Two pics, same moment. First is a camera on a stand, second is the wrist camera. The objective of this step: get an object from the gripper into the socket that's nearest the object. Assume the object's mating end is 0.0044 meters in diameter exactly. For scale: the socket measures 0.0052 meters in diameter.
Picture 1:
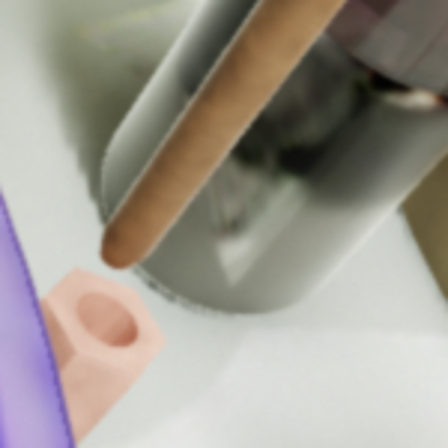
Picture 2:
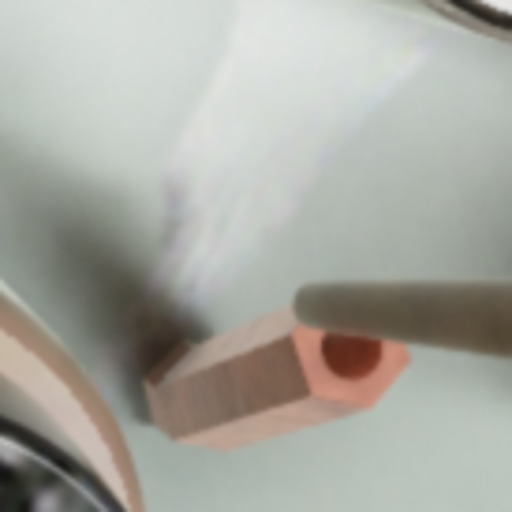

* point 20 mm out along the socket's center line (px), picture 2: (440, 315)
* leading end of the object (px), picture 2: (309, 304)
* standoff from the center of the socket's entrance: 1.6 mm
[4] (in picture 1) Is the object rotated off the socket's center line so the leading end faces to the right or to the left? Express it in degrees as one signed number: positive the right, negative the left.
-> 4
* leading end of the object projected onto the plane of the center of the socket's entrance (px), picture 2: (303, 307)
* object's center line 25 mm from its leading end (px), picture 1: (283, 26)
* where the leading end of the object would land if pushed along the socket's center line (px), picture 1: (103, 271)
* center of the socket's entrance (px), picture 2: (351, 347)
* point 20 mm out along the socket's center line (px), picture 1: (271, 133)
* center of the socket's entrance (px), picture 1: (107, 319)
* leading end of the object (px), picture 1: (115, 257)
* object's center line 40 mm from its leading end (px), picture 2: (492, 317)
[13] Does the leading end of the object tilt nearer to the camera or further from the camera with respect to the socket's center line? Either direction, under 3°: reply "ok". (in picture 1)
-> further
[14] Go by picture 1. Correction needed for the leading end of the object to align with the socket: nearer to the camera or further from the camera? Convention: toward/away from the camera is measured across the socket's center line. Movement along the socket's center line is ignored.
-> nearer
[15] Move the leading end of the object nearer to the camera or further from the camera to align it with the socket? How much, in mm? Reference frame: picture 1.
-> nearer, 4.4 mm
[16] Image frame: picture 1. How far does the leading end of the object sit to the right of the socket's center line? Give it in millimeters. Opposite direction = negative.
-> -2.7
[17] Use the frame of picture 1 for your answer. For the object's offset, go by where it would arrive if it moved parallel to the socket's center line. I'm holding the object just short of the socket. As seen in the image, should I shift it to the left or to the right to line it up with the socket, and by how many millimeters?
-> To the right, 2.7 mm
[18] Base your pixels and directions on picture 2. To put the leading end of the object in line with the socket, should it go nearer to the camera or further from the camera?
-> further
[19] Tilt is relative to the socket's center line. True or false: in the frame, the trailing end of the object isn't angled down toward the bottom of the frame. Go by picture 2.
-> False
